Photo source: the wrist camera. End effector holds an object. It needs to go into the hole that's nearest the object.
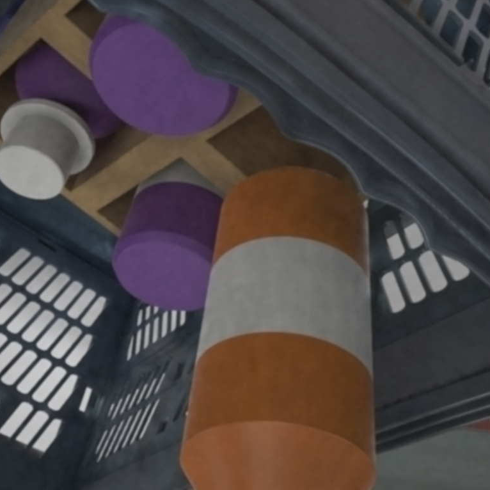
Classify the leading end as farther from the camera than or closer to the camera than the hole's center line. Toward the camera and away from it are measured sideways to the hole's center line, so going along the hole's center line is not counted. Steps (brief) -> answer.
Leading end at [293, 213], hole at [307, 153]
Gap along the axis ≈ 33.4 mm
Pushed straight in, it lands at [306, 136]
Its miss has a component of 16.3 px closer to the camera
Scale that way ≈ 2.43 px/mm
Offset = 16.3 / 2.43 = 6.7 mm
So: Closer

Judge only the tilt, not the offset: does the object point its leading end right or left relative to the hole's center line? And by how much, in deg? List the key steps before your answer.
Leading end at [293, 213]
50 mm back along its center line: [283, 375]
If it were straight, that would be at [267, 371]
The difference has a component of 15.8 px right
At about 4.44 px/mm, that's 15.8 / 4.44 = 3.6 mm
Its back end leans asin(3.6 / 50) = 4° that way, so its leading end points left
So: Left, 4°

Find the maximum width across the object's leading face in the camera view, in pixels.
138 px

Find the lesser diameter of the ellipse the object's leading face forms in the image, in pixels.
94 px

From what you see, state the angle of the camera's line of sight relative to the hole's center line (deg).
41°

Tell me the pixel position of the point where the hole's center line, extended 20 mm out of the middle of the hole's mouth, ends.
[300, 197]

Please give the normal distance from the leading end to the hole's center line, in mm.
6.8 mm
